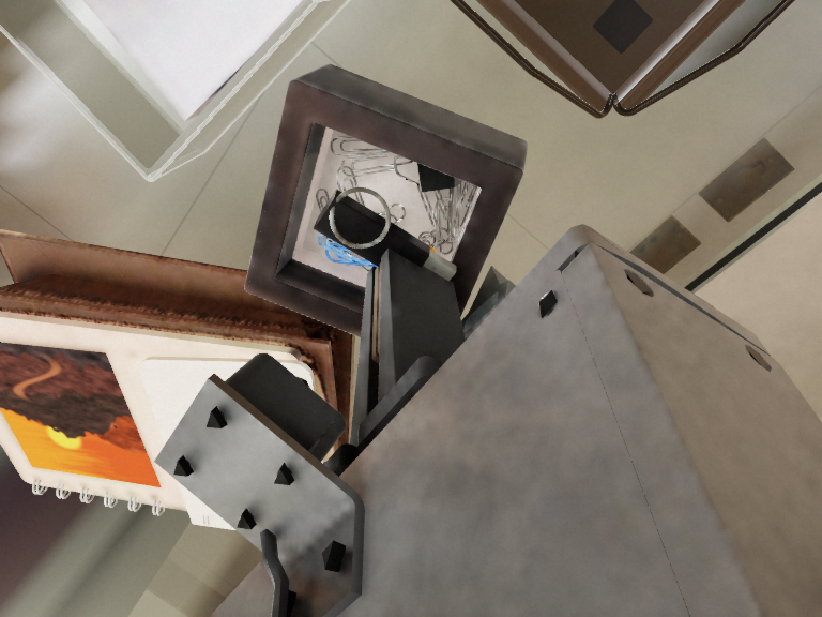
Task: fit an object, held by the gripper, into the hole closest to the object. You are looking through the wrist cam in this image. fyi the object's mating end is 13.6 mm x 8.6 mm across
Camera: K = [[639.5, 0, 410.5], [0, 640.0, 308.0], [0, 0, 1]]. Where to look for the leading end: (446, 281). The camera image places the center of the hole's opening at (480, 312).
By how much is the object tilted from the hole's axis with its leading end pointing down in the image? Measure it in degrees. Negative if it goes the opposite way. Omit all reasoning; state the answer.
-10

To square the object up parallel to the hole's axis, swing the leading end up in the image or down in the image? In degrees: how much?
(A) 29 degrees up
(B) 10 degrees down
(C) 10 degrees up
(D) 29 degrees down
B

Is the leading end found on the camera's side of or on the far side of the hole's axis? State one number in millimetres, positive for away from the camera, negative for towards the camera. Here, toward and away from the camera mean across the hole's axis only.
-4.4

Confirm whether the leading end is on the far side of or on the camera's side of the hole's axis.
camera's side

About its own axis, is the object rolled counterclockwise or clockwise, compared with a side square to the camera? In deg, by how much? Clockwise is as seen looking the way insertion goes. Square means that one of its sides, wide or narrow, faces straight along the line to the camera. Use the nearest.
clockwise, 28 degrees

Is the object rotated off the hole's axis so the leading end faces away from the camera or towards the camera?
away

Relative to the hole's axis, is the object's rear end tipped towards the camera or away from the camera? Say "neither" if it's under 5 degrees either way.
towards

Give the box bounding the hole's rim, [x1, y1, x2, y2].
[462, 289, 499, 334]

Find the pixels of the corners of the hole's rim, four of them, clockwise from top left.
(466, 318), (499, 289), (496, 305), (462, 334)

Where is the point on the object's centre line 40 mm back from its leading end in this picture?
(343, 220)

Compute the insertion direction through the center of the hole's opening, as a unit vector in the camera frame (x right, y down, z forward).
[0.75, 0.64, 0.18]

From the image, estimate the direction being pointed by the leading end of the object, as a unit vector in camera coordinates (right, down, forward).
[0.83, 0.47, 0.30]

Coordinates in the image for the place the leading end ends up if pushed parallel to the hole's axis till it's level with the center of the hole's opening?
(483, 313)

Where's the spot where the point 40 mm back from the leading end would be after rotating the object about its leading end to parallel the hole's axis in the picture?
(355, 201)
